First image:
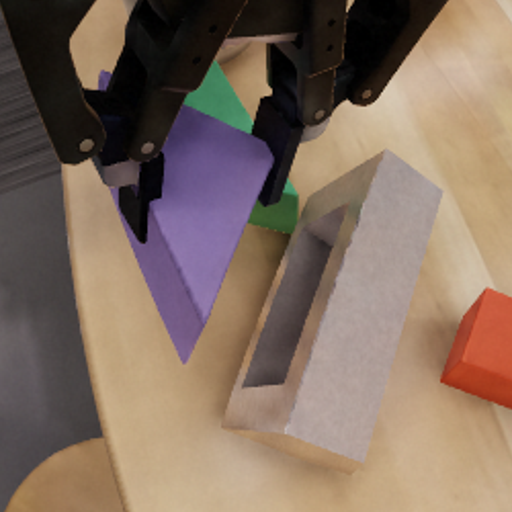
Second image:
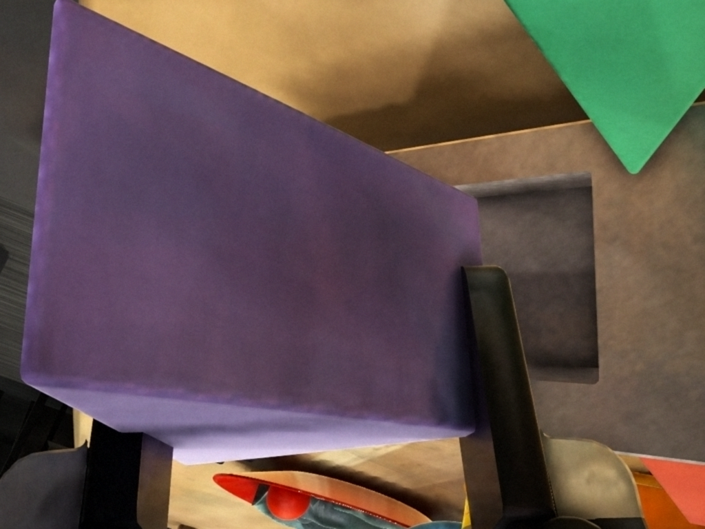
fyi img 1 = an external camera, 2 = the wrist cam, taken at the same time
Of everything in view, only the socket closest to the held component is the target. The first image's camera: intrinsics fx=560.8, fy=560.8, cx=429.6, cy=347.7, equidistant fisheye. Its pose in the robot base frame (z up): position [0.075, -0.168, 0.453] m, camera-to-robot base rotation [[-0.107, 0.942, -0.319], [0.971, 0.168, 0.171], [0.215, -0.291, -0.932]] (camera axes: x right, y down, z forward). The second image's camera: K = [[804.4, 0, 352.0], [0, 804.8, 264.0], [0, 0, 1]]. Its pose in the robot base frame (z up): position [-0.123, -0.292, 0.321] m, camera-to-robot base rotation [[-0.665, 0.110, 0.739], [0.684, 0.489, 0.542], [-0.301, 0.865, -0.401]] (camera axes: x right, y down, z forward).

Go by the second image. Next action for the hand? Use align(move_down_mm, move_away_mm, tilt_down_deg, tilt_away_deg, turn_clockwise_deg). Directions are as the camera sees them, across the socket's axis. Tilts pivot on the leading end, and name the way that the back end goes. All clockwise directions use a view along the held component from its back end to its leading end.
align(-11.5, -2.8, 12, 0, 11)
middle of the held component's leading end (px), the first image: [231, 253]
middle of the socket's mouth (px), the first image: [293, 295]
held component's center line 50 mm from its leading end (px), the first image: [104, 197]
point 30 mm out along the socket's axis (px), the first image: [227, 259]
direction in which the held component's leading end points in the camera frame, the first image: [0.83, 0.37, 0.41]
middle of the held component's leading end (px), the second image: [316, 346]
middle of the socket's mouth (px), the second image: [426, 280]
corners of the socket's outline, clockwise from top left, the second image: [298, 203], [592, 169], [599, 384], [302, 364]
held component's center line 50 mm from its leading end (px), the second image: [69, 301]
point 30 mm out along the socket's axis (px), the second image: [331, 283]
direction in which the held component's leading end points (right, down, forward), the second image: [0.66, 0.20, 0.73]
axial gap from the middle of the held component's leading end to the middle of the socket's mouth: 32.3 mm
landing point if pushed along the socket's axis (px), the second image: [420, 335]
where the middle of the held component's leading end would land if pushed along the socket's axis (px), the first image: [306, 294]

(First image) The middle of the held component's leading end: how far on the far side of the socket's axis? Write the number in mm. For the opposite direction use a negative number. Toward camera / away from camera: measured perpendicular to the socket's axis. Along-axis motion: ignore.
-11.5

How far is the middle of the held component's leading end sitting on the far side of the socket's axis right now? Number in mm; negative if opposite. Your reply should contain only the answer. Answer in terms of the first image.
-11.5

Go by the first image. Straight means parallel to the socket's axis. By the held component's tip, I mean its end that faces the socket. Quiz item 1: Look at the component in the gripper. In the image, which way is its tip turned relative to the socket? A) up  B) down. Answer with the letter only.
A

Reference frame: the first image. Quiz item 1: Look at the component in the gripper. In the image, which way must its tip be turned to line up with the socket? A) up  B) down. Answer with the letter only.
B
